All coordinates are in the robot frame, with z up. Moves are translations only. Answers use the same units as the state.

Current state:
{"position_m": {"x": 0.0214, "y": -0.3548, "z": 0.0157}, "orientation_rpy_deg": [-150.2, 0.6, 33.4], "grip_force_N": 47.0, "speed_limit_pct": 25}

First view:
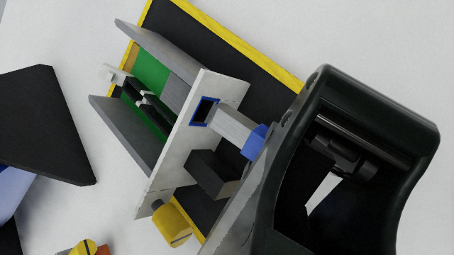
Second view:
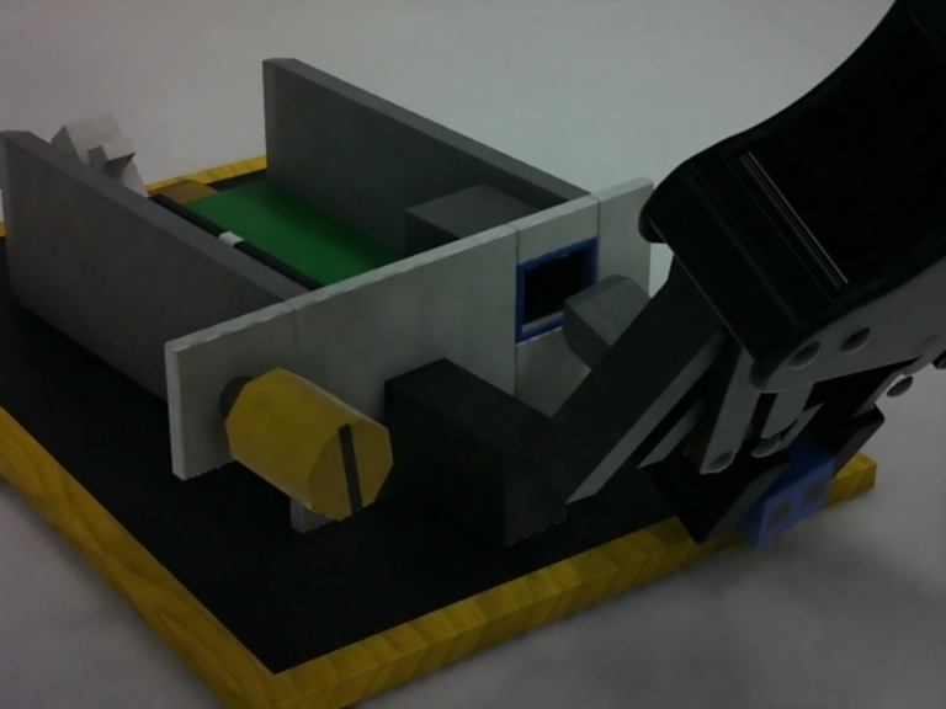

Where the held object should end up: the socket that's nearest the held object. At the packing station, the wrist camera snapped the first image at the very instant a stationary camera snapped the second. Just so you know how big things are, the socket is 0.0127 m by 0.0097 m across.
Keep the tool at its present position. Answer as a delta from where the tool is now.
{"x": 0.0000, "y": 0.0000, "z": 0.0000}
